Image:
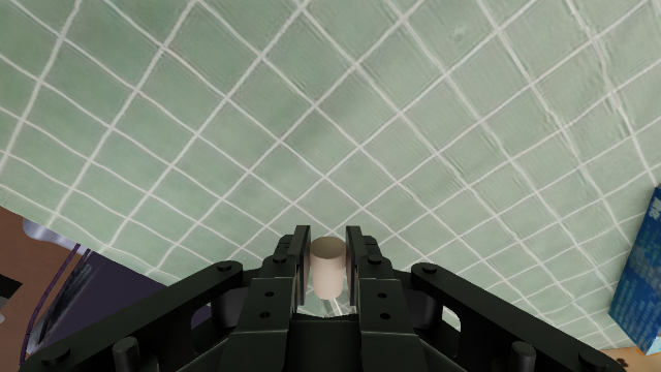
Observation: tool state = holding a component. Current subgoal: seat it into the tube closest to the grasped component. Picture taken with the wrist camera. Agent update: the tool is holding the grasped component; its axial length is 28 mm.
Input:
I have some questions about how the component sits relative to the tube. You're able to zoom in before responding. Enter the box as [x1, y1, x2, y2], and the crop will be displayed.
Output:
[280, 230, 410, 360]
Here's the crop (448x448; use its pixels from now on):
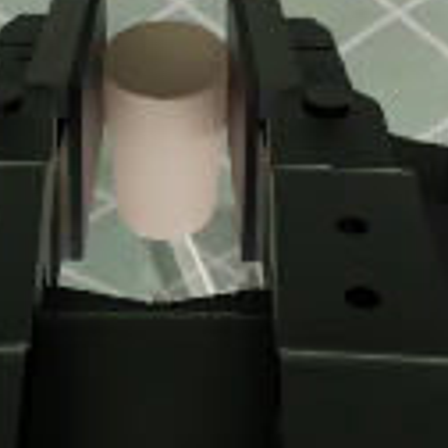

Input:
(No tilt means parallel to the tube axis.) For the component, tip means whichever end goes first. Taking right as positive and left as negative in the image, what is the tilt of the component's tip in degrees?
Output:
-15.9°

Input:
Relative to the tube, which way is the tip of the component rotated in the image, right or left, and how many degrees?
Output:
Left, 15.9 degrees

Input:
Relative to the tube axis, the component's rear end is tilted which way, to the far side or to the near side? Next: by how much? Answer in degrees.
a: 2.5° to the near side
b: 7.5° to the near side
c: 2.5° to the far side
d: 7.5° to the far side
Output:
d

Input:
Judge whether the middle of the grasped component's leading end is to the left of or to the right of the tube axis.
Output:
Left

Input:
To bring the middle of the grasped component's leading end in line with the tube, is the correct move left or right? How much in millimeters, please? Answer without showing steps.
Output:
2.2 mm right

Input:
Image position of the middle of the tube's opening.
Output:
[196, 247]

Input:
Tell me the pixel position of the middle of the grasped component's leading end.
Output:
[165, 204]

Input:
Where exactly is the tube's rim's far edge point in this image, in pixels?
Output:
[180, 205]

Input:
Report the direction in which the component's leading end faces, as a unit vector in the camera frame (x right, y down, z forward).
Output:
[-0.01, 0.90, 0.43]

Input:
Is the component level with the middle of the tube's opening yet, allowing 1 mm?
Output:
No

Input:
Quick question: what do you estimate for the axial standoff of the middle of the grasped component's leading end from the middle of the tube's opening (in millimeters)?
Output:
13.2

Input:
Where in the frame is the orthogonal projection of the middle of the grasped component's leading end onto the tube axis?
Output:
[178, 199]

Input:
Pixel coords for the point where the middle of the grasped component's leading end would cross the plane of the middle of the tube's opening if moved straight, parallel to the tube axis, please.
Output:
[183, 252]

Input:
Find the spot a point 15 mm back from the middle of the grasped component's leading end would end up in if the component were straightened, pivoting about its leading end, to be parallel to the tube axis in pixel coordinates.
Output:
[142, 144]

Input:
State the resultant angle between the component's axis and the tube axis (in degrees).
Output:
17.5
